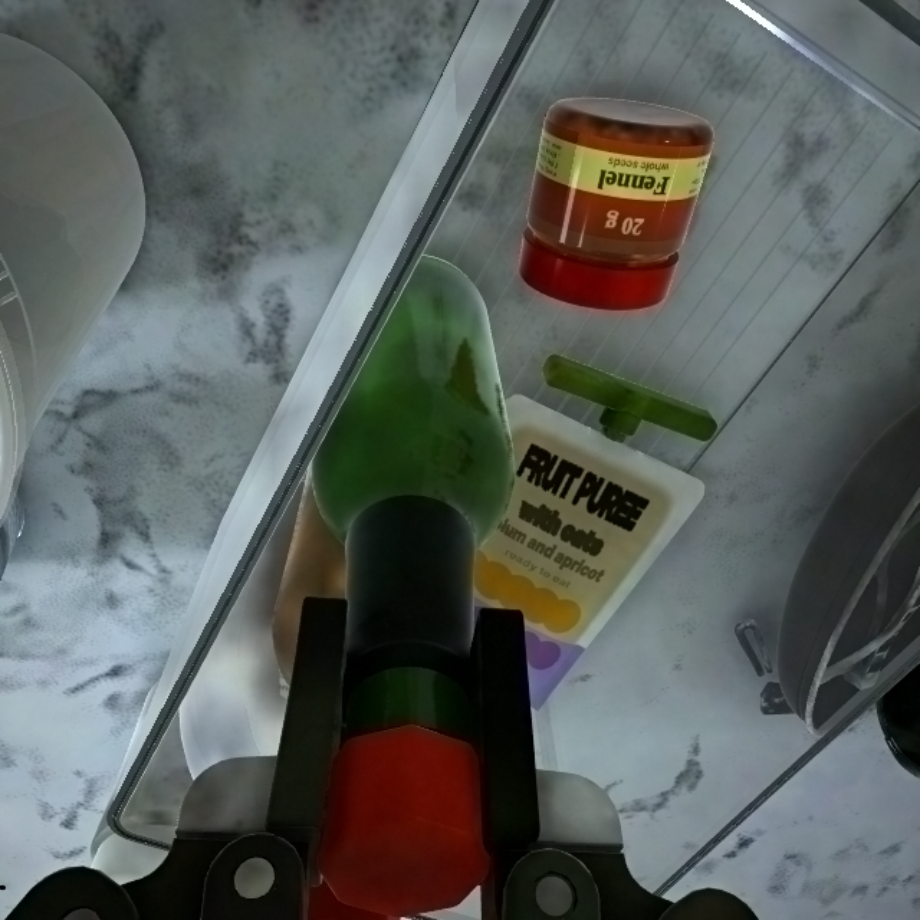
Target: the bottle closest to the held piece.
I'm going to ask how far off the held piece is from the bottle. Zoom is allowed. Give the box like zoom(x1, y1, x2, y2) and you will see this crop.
zoom(260, 640, 540, 920)
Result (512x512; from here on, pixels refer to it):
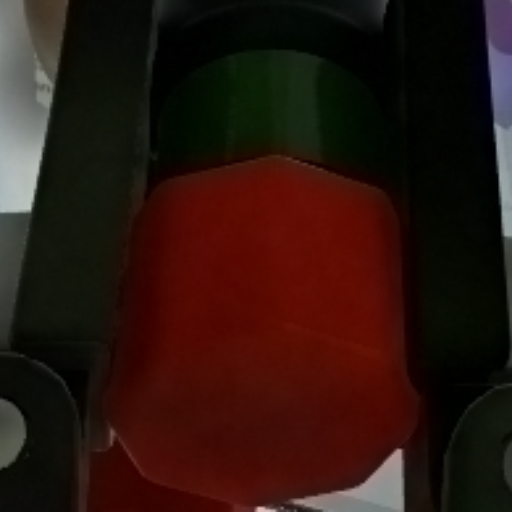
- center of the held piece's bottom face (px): (265,255)
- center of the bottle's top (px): (270,239)
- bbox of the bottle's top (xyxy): [150, 156, 389, 315]
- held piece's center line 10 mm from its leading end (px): (262,367)
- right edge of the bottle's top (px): (390,239)
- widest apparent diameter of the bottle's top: 240 px
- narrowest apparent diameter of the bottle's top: 159 px
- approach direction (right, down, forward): [-0.04, -0.52, 0.85]
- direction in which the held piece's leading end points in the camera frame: [-0.03, -0.54, 0.84]
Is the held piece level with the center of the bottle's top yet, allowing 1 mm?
no
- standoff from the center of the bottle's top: 2.9 mm
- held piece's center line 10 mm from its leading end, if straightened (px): (262,366)
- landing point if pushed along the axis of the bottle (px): (265,226)
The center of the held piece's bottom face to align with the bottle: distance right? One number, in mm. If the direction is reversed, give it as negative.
0.4
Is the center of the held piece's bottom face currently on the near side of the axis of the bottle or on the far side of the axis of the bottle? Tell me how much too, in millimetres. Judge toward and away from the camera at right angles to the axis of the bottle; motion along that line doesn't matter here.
near side, 1.7 mm
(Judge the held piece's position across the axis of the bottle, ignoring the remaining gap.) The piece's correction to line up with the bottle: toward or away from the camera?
Away
